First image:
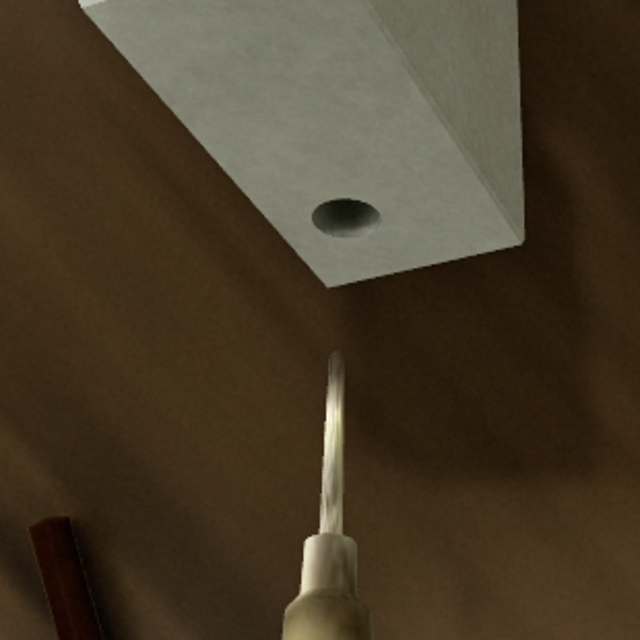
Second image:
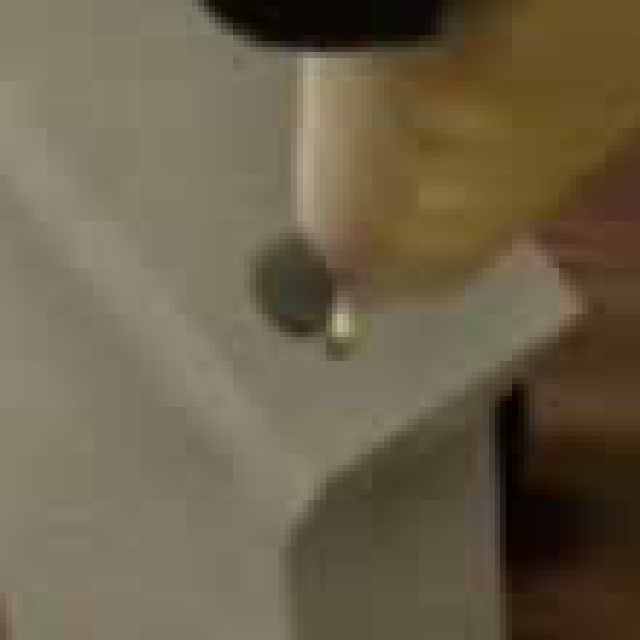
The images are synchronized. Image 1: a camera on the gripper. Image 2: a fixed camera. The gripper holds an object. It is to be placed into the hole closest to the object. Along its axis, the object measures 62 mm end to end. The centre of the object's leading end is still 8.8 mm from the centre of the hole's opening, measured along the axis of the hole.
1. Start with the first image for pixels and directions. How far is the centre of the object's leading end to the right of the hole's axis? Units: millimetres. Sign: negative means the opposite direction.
0
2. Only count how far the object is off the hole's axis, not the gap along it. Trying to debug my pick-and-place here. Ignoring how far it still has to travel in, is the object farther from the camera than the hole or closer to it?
Farther
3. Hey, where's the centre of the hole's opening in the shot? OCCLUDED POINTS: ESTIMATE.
(346, 218)
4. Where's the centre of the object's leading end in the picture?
(337, 349)
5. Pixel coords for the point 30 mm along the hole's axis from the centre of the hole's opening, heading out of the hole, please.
(338, 571)
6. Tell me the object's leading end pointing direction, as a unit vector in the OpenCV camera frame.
[0.04, -0.90, 0.43]
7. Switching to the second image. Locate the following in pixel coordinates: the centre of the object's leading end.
(337, 349)
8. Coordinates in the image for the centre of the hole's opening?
(308, 284)
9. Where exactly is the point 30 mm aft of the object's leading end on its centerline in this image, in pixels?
(439, 134)
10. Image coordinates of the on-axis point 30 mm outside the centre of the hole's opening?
(382, 56)
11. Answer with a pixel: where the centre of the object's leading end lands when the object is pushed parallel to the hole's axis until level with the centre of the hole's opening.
(319, 387)
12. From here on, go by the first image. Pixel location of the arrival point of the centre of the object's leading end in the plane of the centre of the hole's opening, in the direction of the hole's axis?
(339, 256)
